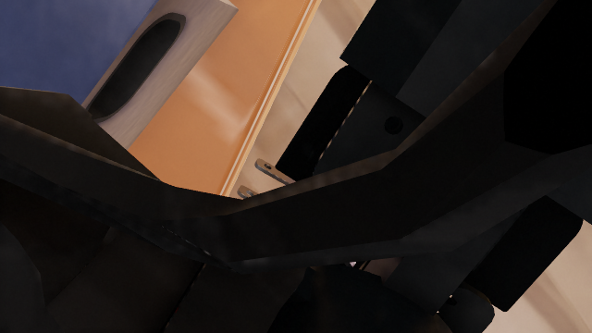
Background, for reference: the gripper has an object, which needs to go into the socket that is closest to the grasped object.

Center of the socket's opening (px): [135, 70]
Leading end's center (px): [246, 175]
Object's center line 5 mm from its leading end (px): [258, 182]
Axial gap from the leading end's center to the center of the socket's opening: 53.4 mm
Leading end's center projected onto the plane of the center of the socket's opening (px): [130, 74]
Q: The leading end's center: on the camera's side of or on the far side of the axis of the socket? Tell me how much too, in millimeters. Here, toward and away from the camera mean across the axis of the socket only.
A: 1.7 mm to the camera's side
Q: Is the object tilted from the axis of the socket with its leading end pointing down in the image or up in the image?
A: Down
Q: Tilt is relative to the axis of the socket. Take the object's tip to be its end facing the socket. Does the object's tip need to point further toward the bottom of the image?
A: No
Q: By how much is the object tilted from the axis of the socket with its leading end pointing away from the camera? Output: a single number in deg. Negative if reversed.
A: -6
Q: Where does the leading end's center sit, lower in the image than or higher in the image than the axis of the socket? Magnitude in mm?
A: 2.0 mm lower
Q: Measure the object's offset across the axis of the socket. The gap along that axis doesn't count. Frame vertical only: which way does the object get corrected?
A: Toward the top
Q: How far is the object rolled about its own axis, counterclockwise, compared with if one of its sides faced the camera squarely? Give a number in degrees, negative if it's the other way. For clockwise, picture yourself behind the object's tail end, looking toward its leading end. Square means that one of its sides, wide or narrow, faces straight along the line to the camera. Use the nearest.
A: +26
